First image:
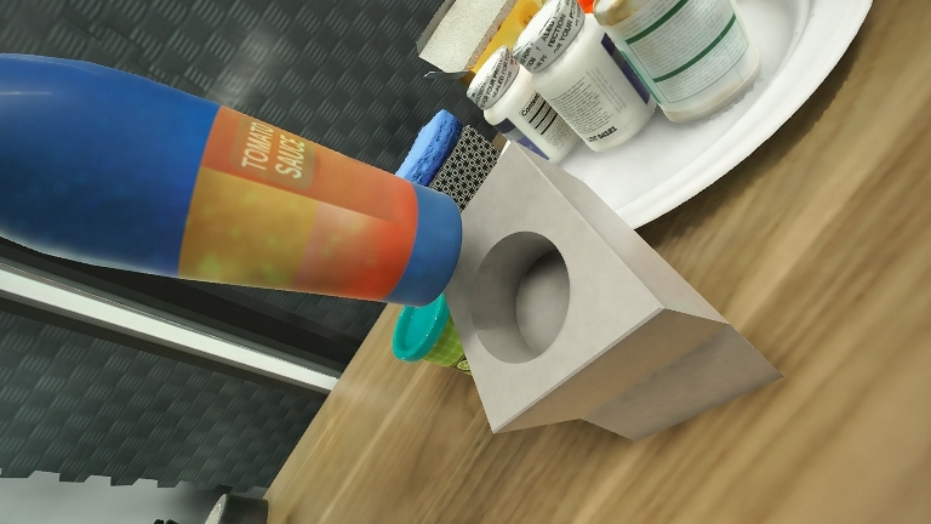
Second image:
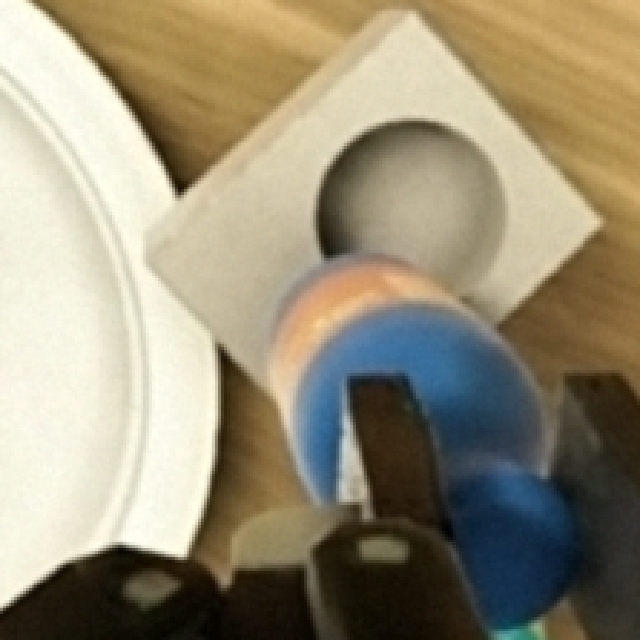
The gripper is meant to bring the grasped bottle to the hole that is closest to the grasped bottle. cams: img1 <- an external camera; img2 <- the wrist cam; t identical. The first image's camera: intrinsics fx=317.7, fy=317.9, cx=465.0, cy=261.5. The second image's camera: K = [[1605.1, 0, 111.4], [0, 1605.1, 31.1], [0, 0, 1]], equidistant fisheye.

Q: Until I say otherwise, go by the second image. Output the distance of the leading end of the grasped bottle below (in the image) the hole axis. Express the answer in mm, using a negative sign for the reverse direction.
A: 20.1
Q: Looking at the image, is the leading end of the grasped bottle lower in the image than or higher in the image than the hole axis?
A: lower
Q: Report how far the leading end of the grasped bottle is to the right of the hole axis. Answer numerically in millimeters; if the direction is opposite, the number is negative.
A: -9.8
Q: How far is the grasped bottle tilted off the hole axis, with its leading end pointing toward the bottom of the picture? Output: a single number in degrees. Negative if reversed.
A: 1
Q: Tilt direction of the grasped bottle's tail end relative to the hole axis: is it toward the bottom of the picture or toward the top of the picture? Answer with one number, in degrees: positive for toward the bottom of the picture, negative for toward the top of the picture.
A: -1
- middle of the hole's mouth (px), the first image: (512, 295)
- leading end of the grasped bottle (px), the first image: (429, 250)
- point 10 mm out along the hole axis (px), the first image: (483, 289)
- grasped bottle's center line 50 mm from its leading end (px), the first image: (208, 194)
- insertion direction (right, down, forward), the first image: [0.78, 0.19, 0.59]
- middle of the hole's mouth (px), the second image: (411, 216)
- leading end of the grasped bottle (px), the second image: (364, 349)
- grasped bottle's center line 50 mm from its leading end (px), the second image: (411, 421)
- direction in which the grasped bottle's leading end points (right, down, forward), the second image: [0.03, 0.00, 1.00]
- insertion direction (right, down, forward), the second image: [0.03, -0.01, 1.00]
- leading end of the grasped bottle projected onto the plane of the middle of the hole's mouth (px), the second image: (353, 331)
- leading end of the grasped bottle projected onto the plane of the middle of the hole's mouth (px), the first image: (469, 260)
